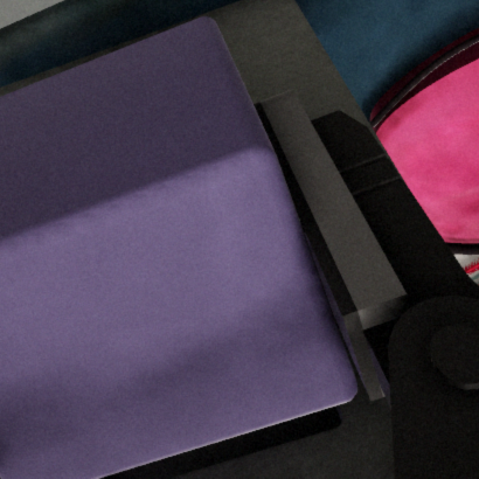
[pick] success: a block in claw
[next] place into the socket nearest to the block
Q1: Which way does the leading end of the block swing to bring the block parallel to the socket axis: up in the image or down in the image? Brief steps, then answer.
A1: Leading end at (174, 329)
30 mm back along its center line: (105, 207)
If it were straight, that would be at (118, 260)
The difference has a component of 61.2 px up in the image
At about 6.06 px/mm, that's 61.2 / 6.06 = 10.1 mm
Its back end leans asin(10.1 / 30) = 20° that way, so its leading end points down in the image
Answer: Up
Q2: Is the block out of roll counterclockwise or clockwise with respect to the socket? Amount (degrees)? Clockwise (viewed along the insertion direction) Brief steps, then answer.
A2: Across its leading end, its midline runs from (41, 373) to (314, 282)
Matched to the socket, that would run from (41, 375) to (313, 281)
So it's rolled about 1° clockwise
Answer: Clockwise, 1 degree
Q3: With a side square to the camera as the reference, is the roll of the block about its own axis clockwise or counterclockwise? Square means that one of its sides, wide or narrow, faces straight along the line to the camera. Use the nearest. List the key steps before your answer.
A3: Across its leading end, its midline runs from (41, 373) to (314, 282)
Square to the camera, that would run from (42, 414) to (294, 252)
So it's rolled about 19° clockwise
Answer: Clockwise
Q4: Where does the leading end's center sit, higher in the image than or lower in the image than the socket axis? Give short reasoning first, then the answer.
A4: Leading end at (174, 329), socket at (167, 336)
Gap along the axis ≈ 16.3 mm
Pushed straight in, it lands at (195, 356)
Its miss has a component of 22.4 px down in the image
Scale that way ≈ 5.03 px/mm
Offset = 22.4 / 5.03 = 4.5 mm
Answer: Lower
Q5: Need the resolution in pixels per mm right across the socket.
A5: 4.6
